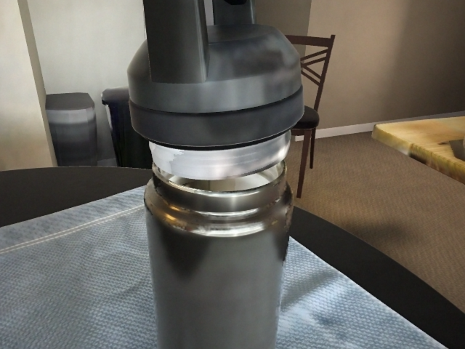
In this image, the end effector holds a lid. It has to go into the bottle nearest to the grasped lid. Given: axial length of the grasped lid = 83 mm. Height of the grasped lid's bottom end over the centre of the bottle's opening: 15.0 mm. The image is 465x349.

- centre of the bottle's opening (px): [219, 160]
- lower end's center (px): [220, 146]
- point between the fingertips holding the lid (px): [203, 0]
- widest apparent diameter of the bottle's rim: 127 px
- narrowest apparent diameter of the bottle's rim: 52 px
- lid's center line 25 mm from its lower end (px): [216, 96]
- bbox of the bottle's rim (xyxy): [156, 138, 283, 190]
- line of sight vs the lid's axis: 65.9°
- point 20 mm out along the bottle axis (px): [220, 126]
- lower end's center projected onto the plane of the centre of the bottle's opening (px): [220, 173]
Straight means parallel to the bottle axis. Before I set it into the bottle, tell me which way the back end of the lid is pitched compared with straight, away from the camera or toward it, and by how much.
Toward the camera by 2.5°
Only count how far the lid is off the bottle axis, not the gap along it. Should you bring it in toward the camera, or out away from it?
Out away from it
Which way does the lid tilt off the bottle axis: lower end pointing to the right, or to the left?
right
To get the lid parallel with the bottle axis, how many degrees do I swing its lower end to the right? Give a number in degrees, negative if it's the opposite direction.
-5.9
